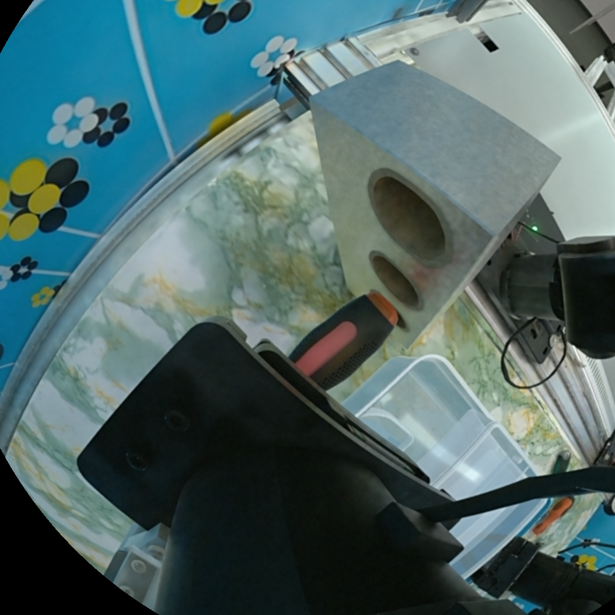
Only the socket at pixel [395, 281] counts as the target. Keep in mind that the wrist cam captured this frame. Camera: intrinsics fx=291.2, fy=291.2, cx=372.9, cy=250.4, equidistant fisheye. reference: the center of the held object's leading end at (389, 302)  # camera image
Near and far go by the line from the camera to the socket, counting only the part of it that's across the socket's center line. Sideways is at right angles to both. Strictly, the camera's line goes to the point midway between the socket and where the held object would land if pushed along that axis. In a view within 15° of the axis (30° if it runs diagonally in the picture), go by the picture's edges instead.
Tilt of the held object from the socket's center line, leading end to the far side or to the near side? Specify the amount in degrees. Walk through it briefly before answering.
If it were straight, the held object would be seen about 76° from end-on
It's seen about 88° from end-on
Its tail end leans 88 - 76 = 12° to the far side, so its leading end points to the near side
=> Near side, 12 deg
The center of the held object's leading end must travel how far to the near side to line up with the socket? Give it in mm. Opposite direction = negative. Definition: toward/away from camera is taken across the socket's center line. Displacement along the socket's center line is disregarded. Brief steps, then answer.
Leading end at (389, 302), socket at (395, 281)
Gap along the axis ≈ 3.5 mm
Pushed straight in, it lands at (394, 297)
Its miss has a component of 10.9 px to the far side
Scale that way ≈ 0.59 px/mm
Offset = 10.9 / 0.59 = 18.5 mm
=> +18.5
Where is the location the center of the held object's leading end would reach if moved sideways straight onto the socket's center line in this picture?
(389, 286)
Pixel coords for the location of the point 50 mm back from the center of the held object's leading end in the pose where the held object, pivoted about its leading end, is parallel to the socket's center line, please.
(313, 368)
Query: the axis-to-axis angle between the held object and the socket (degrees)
12 deg
